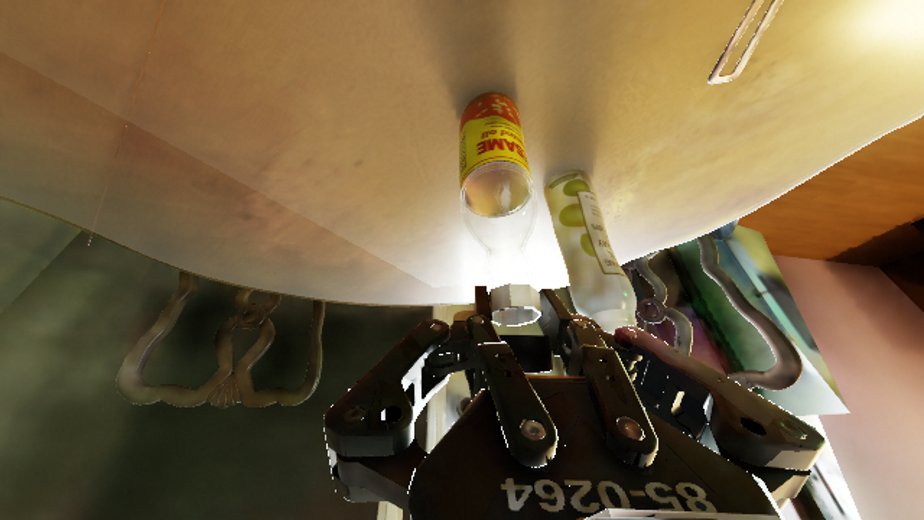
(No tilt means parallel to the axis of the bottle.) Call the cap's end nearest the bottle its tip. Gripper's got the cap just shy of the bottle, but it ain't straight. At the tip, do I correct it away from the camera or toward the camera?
Away

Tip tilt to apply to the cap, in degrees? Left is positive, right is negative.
+5°

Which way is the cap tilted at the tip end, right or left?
Right

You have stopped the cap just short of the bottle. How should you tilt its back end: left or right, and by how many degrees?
Right, 5°
